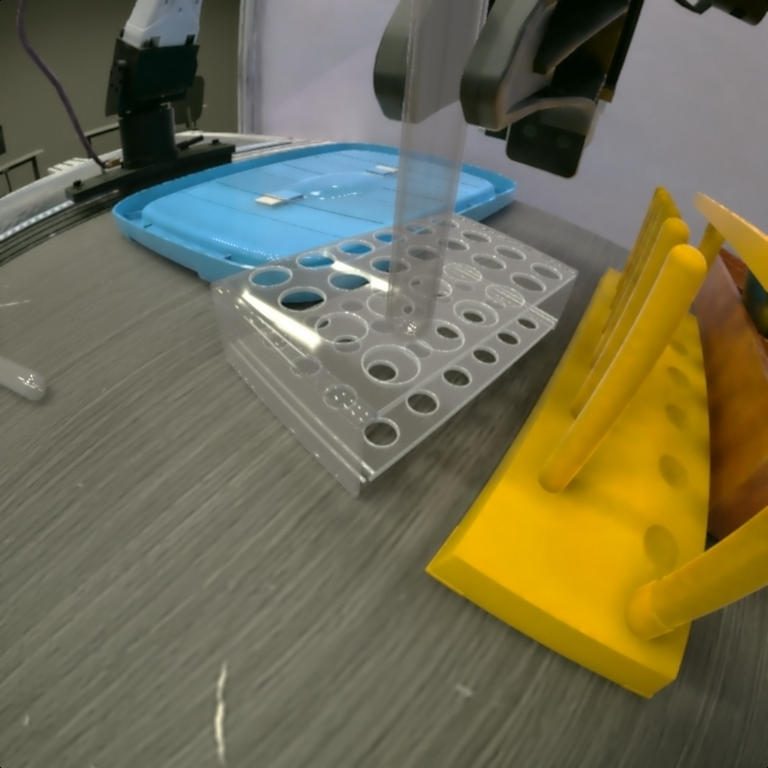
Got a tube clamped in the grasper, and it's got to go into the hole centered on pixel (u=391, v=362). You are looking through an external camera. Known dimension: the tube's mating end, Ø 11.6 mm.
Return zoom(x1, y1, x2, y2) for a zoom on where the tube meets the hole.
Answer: zoom(260, 130, 530, 400)
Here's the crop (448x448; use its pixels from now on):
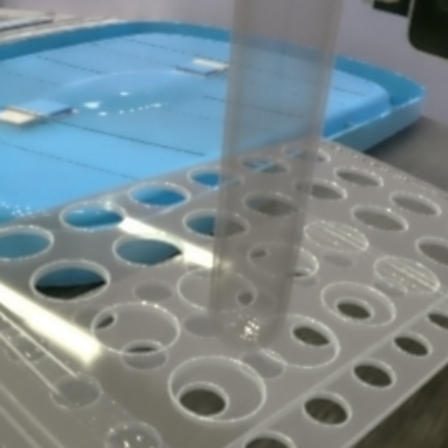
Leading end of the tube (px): (243, 341)
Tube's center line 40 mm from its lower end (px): (277, 94)
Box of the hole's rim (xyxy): [171, 356, 263, 418]
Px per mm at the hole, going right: 6.8
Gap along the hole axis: 2.2 mm
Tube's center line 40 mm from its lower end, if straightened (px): (284, 86)
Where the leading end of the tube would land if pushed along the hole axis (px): (241, 352)
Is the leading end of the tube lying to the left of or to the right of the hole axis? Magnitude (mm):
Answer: Right, 2.7 mm
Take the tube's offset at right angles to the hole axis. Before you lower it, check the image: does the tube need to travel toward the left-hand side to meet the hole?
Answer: Yes
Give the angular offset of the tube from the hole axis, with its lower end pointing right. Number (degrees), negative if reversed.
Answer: 1
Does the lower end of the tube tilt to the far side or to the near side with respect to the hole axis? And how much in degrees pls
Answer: Far side, 6°
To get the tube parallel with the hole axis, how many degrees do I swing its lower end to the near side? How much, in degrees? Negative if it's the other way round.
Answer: 6
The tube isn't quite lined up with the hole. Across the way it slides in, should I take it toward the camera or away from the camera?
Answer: toward
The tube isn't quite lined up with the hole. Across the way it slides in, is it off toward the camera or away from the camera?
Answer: away
